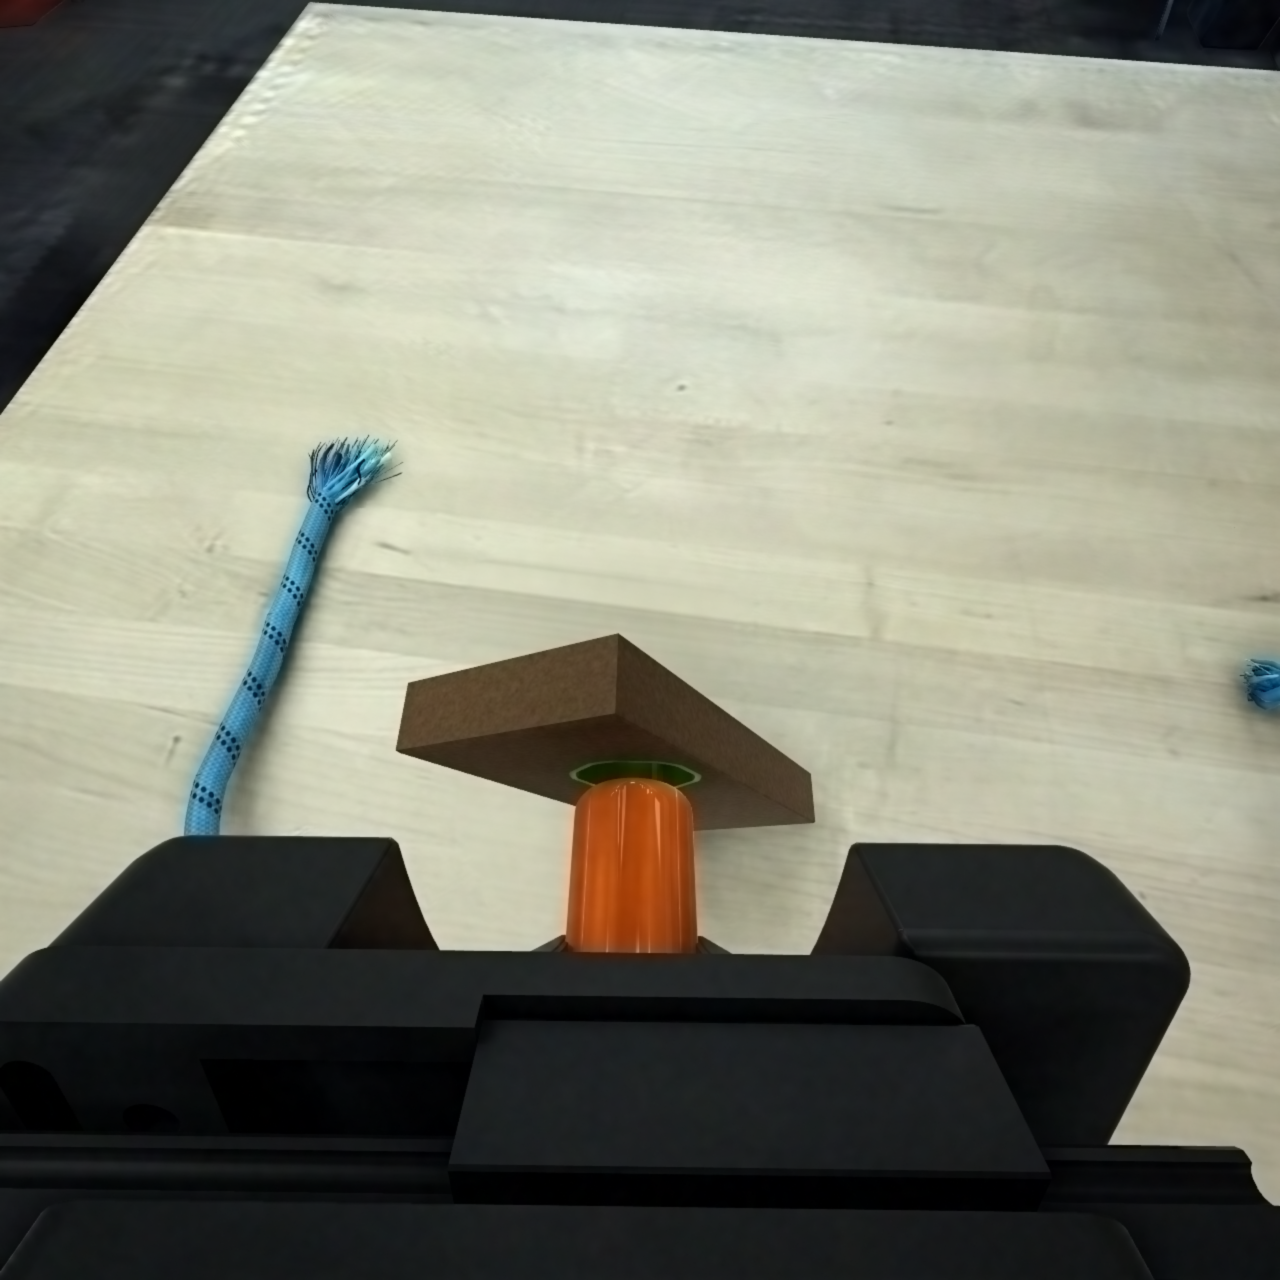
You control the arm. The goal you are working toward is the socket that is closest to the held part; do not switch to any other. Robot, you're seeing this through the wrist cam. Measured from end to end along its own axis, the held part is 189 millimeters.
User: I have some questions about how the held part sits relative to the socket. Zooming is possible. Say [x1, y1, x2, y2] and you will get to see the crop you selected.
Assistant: [450, 650, 800, 1000]
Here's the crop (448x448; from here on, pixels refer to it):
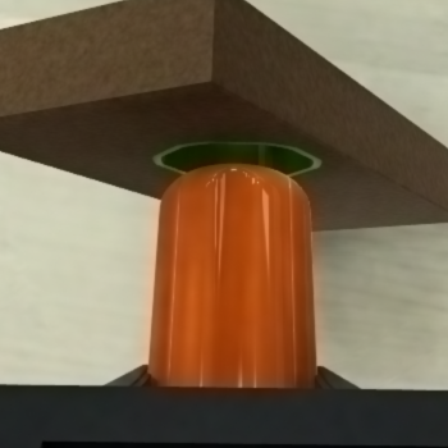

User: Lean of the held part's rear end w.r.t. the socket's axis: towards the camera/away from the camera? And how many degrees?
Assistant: 10.5° towards

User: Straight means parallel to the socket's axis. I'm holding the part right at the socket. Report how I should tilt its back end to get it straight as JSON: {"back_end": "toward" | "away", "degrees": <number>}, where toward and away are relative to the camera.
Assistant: {"back_end": "away", "degrees": 10.5}

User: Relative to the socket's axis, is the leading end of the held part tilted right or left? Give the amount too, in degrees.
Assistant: 0.4° left

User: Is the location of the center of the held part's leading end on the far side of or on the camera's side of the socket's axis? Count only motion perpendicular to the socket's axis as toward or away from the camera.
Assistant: Camera's side

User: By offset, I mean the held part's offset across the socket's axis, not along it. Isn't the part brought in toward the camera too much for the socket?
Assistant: Yes
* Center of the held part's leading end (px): (235, 183)
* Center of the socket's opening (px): (237, 162)
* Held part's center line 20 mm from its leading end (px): (233, 286)
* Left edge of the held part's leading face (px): (172, 181)
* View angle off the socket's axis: 76.9°
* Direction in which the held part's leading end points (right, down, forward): [0.01, -0.81, 0.58]
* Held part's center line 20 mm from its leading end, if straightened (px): (232, 290)
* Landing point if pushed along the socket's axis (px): (236, 138)
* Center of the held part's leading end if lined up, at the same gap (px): (236, 202)
